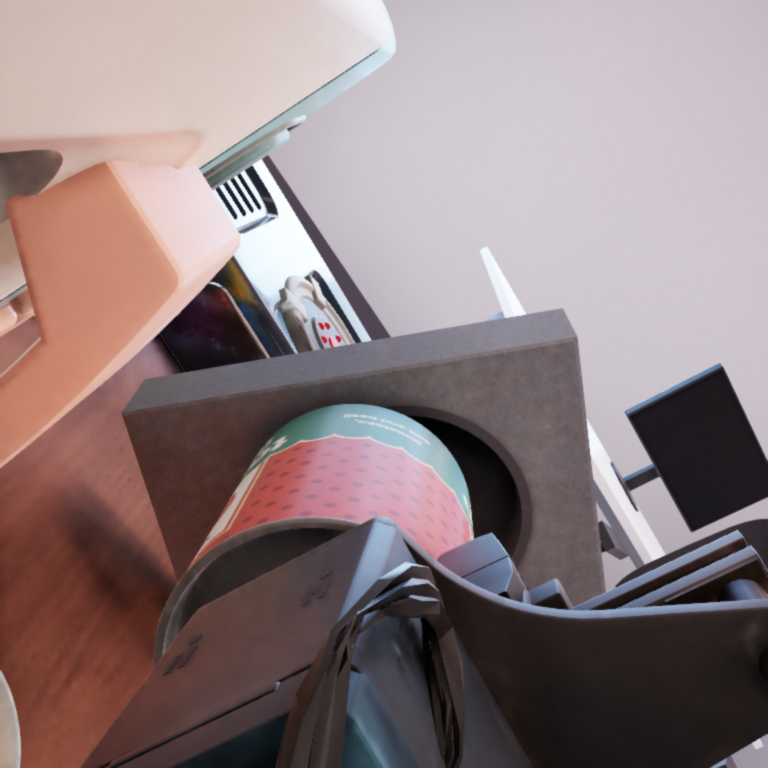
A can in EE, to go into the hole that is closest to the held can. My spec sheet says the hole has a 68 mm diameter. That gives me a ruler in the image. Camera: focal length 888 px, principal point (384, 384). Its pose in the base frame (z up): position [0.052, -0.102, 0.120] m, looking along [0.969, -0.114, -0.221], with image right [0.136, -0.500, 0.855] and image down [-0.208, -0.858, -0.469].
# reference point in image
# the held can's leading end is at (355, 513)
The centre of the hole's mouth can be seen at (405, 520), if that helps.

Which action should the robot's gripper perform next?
Swing the can's tail end 2 degrees right and 8 degrees away from the camera, pivoting on its leading end. Move the can 14.3 mm right and 5.8 mm away from the camera. Then slide it straight in.

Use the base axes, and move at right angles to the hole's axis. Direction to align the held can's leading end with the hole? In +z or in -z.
+z

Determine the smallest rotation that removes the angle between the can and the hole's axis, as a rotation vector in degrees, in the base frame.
[1, -3, 8]

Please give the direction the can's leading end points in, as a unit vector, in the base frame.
[1.00, 0.08, -0.05]

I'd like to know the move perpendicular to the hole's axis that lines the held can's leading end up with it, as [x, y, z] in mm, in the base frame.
[2.8, -12.5, 8.7]

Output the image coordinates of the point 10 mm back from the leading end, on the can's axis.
(352, 527)

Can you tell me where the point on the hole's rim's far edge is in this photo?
(399, 615)

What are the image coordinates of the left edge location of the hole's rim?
(289, 515)

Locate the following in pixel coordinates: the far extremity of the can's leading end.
(350, 617)

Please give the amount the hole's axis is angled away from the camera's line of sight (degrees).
32 degrees

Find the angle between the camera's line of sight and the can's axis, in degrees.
23 degrees

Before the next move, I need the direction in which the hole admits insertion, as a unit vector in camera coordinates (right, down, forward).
[0.02, -0.39, 0.92]

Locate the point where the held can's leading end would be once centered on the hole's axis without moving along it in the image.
(405, 533)

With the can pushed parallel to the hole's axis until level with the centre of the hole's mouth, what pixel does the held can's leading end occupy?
(356, 501)
